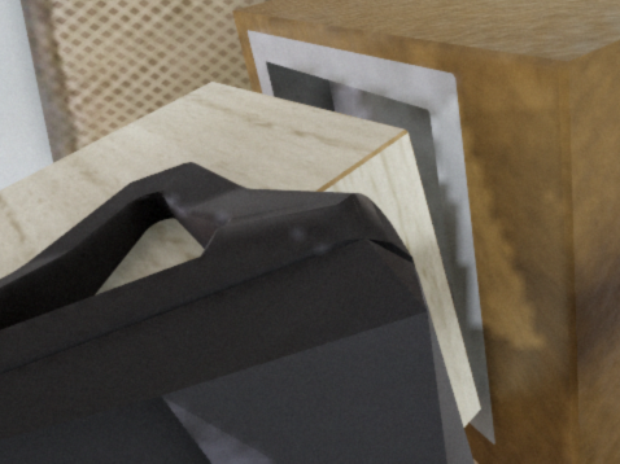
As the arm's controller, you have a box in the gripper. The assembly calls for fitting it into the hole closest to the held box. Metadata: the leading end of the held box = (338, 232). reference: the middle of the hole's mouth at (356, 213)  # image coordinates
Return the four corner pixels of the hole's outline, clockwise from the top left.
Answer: (265, 61), (429, 110), (466, 398), (315, 271)

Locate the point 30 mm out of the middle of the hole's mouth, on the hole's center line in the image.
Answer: (269, 255)

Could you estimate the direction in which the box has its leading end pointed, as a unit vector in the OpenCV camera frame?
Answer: [0.72, -0.49, 0.48]

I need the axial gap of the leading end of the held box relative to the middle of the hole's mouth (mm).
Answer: 13

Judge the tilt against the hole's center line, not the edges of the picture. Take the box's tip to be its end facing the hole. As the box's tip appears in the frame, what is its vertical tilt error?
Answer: Tip tilted up

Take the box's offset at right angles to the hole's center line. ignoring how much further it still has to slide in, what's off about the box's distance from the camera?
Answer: it's too close

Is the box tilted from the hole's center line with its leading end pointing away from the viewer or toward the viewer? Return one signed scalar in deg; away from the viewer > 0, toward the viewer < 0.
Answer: 1.7

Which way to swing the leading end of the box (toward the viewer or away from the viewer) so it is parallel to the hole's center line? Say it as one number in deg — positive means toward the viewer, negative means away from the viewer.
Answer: 1.7
